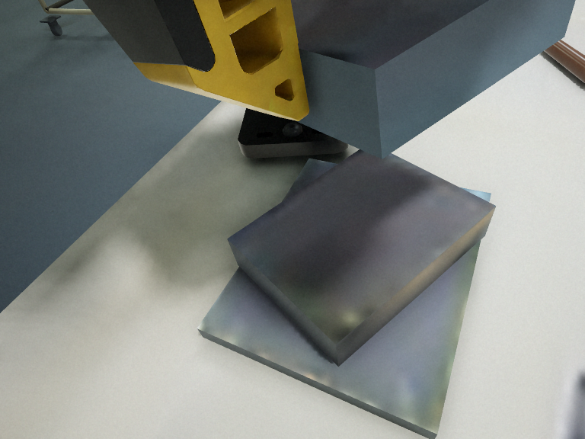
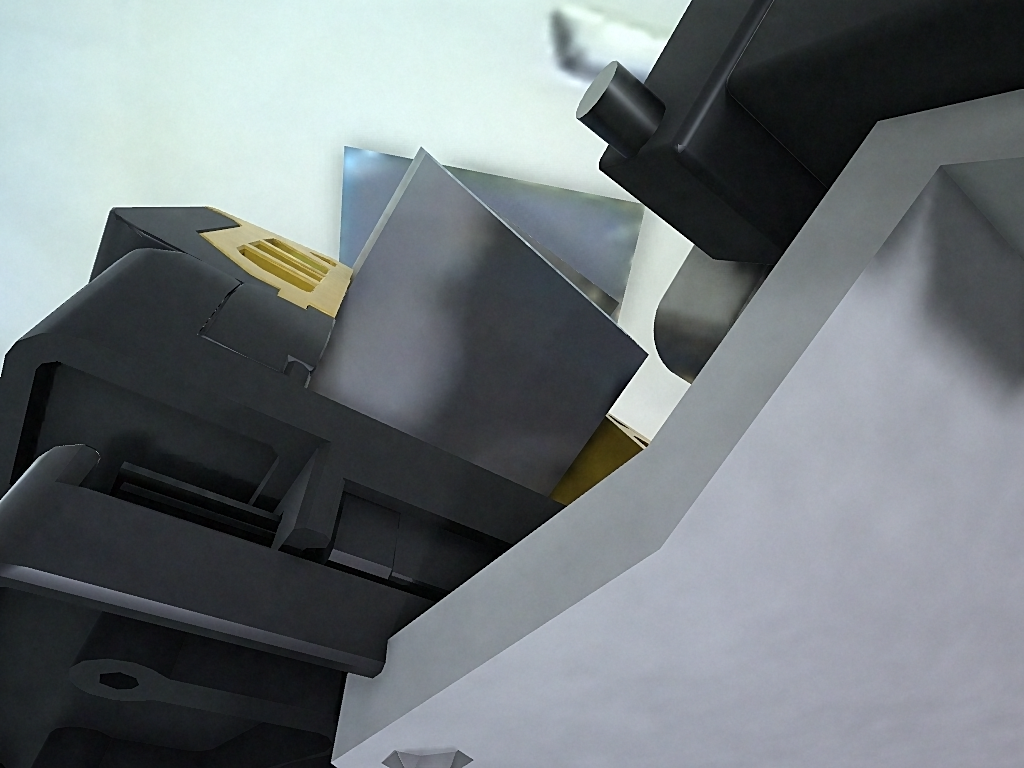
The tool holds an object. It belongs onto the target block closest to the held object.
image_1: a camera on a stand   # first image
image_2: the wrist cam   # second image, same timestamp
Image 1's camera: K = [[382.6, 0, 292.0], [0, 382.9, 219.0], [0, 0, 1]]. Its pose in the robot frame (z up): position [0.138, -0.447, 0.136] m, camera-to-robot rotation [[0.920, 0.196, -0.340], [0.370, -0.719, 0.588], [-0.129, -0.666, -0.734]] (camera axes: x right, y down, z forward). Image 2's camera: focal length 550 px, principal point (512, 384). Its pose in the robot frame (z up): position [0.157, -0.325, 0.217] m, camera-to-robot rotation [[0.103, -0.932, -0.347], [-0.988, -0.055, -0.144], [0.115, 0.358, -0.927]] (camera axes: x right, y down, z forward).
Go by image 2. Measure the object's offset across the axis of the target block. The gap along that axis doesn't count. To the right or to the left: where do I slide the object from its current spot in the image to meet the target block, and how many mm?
To the right, 8.2 mm
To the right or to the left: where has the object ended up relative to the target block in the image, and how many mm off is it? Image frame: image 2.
To the left, 8.2 mm
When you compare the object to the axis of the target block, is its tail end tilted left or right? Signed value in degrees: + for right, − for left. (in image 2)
4
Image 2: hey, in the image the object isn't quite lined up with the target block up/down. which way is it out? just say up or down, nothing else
up
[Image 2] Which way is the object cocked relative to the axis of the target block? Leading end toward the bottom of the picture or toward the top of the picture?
Up
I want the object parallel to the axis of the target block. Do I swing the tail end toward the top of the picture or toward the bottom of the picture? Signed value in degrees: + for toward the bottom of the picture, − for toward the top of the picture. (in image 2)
-5
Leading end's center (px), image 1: (376, 66)
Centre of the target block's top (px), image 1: (358, 222)
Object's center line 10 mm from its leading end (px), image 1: (373, 34)
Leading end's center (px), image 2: (461, 353)
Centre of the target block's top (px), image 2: (478, 310)
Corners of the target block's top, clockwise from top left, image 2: (421, 155), (625, 300), (524, 437), (323, 322)
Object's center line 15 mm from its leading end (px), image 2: (468, 377)
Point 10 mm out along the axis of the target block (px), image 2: (480, 317)
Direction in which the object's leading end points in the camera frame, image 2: [-0.18, -0.44, 0.88]
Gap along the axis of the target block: 65.3 mm
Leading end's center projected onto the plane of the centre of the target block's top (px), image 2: (456, 300)
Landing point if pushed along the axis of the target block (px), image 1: (371, 209)
